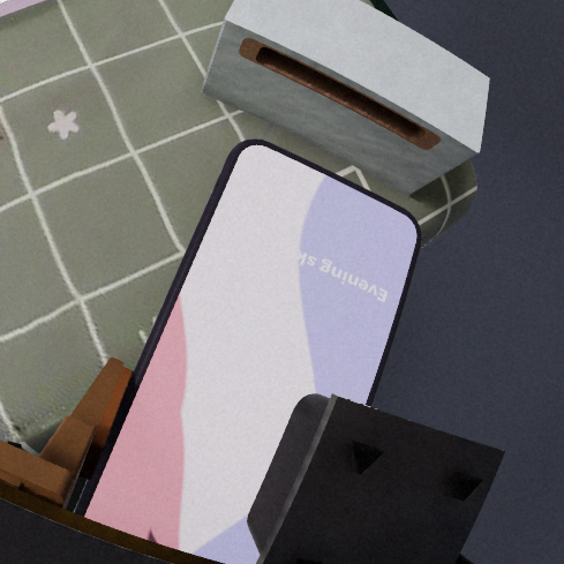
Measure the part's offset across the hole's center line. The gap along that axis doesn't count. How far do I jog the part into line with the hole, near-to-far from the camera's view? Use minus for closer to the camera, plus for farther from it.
+9 mm
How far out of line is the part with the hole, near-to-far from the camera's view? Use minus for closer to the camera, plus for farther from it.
-9 mm
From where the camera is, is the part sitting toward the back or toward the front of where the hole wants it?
front
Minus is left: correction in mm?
-7 mm
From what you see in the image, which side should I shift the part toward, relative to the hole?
The left
